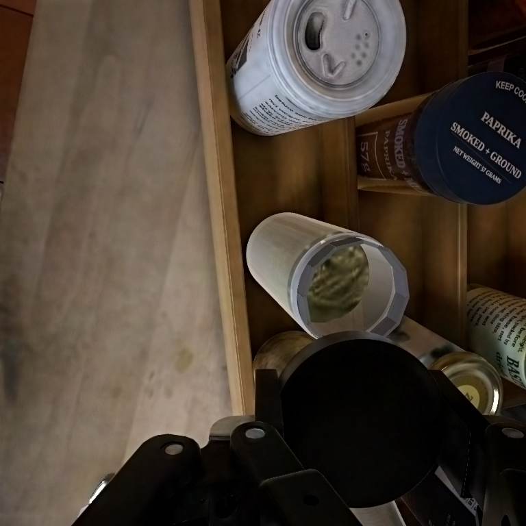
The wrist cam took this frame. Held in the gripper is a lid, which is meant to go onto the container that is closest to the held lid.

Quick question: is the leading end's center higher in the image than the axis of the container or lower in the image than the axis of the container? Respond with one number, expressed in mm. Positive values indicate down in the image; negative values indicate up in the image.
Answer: +25.5
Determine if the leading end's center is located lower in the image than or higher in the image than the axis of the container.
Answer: lower
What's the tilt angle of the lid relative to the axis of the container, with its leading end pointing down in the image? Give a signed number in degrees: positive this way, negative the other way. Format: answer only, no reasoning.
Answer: +8
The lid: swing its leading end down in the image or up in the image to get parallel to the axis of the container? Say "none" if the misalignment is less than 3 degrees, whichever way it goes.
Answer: up
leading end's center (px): (351, 409)
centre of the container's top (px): (357, 297)
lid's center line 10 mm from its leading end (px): (358, 422)
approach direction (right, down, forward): [-0.23, -0.19, 0.96]
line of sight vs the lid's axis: 24 degrees
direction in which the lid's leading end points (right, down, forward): [-0.04, -0.07, 1.00]
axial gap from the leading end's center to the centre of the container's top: 37.8 mm
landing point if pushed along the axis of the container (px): (312, 362)
